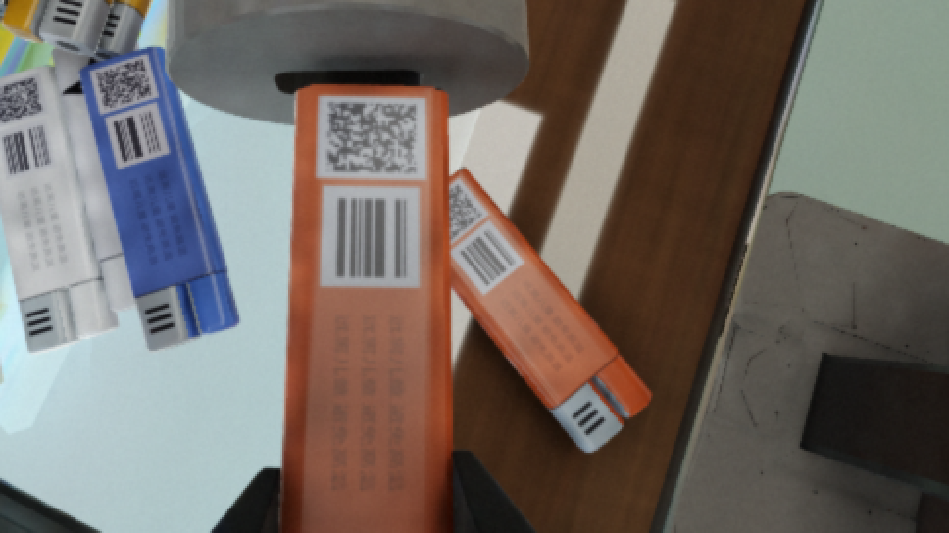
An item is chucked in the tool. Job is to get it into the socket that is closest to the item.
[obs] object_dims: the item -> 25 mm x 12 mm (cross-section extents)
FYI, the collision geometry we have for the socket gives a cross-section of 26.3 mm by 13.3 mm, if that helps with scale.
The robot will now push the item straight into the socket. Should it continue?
No. Swing the item's back end 2° away from the viewer, pivoting on its leading end. Turn it 3° anticlockwise, as seen from its back end. Shift the item 3.9 mm to the left and 8.5 mm away from the viewer. Then slide it straight in.
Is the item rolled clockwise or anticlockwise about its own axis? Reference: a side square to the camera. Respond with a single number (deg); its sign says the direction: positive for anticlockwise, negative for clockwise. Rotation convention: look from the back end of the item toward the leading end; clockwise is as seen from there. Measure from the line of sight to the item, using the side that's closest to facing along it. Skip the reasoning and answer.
-2
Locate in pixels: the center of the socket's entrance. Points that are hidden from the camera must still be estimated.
(348, 83)
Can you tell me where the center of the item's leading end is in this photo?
(371, 97)
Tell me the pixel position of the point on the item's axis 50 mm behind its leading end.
(367, 410)
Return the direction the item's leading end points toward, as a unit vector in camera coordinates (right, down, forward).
[0.01, -0.97, 0.23]
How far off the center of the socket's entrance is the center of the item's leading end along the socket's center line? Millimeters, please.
5.4 mm
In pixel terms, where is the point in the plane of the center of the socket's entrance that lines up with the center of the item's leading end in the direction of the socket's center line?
(371, 66)
